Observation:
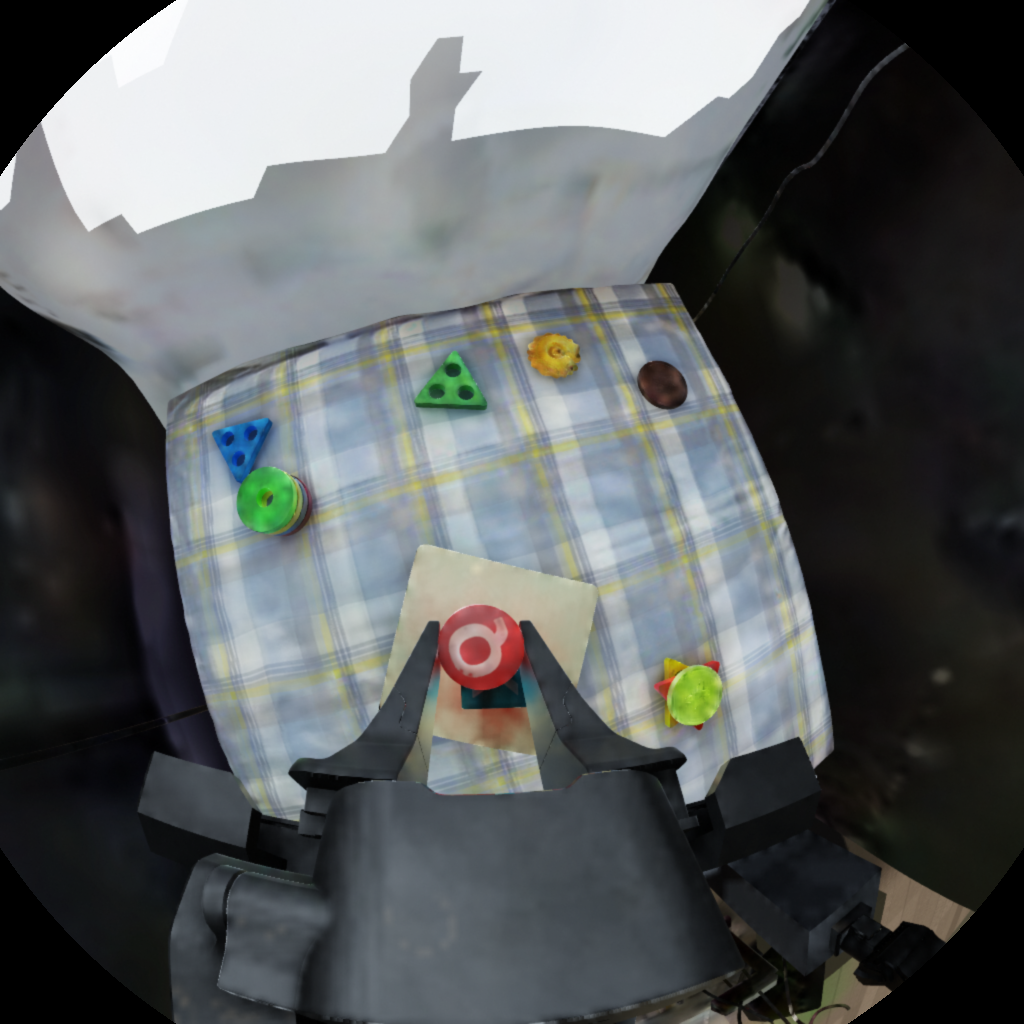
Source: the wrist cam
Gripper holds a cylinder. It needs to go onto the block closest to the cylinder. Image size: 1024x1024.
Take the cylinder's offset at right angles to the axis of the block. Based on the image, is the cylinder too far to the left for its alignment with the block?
Yes
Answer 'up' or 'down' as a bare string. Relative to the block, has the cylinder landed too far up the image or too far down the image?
up
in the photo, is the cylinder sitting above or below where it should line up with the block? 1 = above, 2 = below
1
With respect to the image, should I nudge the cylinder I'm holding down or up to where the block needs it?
down
